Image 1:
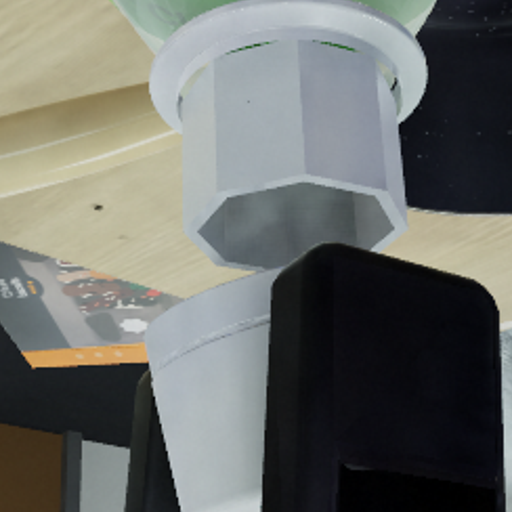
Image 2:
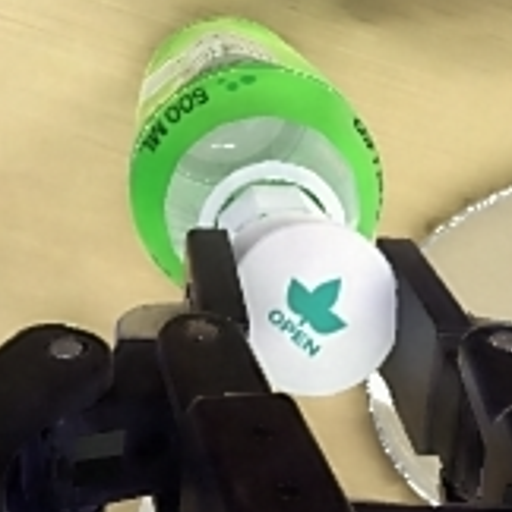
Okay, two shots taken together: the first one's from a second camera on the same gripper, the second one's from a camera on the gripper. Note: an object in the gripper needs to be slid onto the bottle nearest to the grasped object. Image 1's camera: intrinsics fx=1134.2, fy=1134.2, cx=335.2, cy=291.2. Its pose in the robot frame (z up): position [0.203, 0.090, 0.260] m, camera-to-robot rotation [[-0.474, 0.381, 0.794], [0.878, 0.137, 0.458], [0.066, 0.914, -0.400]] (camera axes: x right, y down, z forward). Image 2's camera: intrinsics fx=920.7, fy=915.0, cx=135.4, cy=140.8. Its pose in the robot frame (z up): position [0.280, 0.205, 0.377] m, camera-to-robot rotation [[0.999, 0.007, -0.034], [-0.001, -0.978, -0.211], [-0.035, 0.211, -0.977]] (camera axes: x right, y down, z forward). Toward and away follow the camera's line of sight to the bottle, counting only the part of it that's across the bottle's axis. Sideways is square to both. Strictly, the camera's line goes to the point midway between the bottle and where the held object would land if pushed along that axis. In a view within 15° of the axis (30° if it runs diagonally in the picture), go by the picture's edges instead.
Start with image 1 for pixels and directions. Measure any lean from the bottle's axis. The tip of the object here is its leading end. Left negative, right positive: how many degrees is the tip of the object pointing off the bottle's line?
-11°

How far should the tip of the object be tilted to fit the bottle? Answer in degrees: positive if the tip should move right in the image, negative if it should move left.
+11°

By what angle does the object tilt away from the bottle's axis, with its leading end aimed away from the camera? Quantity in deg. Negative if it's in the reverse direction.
-8

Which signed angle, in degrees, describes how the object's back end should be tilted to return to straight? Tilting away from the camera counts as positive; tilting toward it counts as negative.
-8°

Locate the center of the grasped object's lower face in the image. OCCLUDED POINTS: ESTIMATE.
[280, 304]

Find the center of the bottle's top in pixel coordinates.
[296, 230]

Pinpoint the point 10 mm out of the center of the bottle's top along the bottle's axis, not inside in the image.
[301, 314]

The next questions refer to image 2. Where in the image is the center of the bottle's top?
[281, 263]

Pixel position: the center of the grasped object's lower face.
[292, 289]

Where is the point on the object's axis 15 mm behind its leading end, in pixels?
[307, 302]

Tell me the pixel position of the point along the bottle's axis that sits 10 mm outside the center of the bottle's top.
[288, 282]

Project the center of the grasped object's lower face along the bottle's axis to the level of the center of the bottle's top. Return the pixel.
[286, 273]

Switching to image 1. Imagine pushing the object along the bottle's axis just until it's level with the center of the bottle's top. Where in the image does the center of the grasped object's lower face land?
[277, 231]

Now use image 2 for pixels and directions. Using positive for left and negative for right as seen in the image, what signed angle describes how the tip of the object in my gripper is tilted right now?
7°

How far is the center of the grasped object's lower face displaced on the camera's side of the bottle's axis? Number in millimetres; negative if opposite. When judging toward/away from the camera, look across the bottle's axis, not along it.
-2.2
